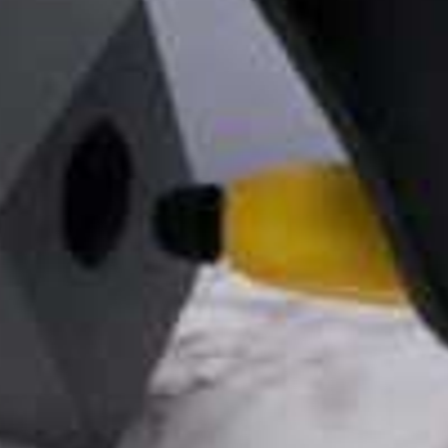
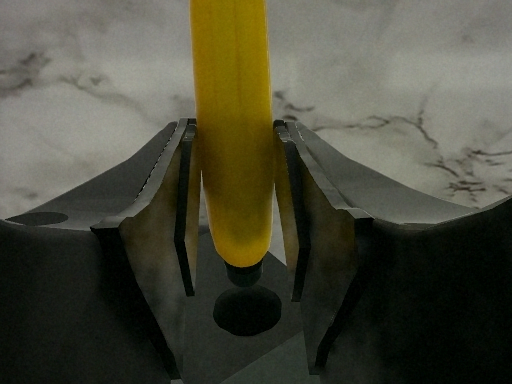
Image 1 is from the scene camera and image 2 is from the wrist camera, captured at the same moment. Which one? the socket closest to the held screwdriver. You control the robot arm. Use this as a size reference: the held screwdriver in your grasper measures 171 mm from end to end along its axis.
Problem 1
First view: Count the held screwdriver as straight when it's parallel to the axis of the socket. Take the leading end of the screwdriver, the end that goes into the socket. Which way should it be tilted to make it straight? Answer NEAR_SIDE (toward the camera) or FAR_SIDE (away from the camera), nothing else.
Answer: NEAR_SIDE

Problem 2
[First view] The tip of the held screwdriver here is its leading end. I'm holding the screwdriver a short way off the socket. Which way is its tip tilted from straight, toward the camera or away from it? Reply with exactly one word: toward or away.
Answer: away

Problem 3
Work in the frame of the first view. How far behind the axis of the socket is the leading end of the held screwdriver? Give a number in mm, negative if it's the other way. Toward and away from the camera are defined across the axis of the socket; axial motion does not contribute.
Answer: 1

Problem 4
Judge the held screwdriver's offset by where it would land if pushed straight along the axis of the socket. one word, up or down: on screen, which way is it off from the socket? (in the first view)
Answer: down

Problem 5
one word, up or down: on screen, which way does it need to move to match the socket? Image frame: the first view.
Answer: up

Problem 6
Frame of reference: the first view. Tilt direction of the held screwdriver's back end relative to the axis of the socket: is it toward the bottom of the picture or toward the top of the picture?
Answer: Up

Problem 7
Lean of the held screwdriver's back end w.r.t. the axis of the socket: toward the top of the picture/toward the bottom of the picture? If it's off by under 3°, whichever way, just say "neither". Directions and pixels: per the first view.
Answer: Up
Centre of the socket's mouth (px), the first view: (99, 195)
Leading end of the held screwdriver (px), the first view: (160, 222)
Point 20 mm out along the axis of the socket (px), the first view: (218, 209)
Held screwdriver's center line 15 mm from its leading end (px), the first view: (253, 226)
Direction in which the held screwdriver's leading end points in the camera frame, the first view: [-0.86, -0.08, 0.51]
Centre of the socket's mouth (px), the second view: (247, 308)
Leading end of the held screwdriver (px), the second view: (244, 278)
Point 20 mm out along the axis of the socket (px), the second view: (244, 263)
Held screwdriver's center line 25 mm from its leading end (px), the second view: (241, 222)
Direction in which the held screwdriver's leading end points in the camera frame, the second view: [0.03, 0.79, 0.61]
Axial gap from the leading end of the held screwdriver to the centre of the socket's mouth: 11 mm
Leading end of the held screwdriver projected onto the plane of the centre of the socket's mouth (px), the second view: (246, 301)
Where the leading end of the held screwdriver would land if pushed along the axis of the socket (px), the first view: (100, 214)
